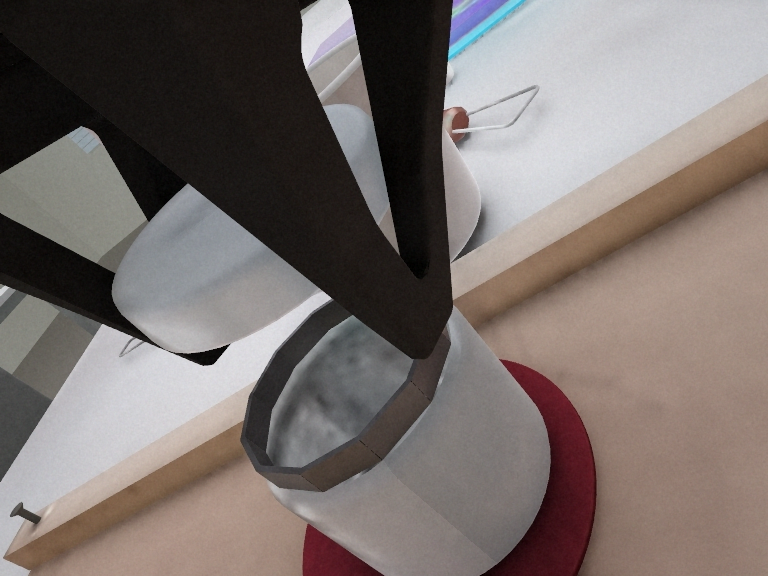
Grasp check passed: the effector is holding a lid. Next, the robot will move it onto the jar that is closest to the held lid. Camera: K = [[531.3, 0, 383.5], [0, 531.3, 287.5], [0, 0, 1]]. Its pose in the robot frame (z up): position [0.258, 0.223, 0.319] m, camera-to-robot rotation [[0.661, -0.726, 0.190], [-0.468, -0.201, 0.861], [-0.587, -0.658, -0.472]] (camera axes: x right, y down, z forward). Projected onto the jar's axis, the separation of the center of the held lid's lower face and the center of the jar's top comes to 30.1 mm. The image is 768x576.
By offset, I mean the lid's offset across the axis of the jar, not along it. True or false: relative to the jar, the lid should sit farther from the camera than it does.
False
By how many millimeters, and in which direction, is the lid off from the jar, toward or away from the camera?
4 mm away from the camera
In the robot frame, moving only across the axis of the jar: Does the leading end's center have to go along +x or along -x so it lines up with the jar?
-x
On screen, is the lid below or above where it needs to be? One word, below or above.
above
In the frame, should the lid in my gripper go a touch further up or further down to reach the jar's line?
down
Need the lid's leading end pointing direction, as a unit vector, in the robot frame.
[-0.06, 0.14, -0.99]
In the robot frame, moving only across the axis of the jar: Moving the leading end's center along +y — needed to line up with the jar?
no
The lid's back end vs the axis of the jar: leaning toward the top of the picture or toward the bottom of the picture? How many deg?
up, 4°
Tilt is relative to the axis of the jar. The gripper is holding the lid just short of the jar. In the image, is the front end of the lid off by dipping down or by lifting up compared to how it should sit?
down
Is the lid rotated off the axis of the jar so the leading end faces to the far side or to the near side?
far side
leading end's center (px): (267, 234)
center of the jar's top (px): (331, 362)
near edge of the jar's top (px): (381, 419)
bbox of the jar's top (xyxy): [241, 274, 432, 474]
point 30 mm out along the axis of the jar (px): (235, 273)
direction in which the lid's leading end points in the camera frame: [0.48, 0.67, 0.57]
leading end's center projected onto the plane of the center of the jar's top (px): (356, 325)
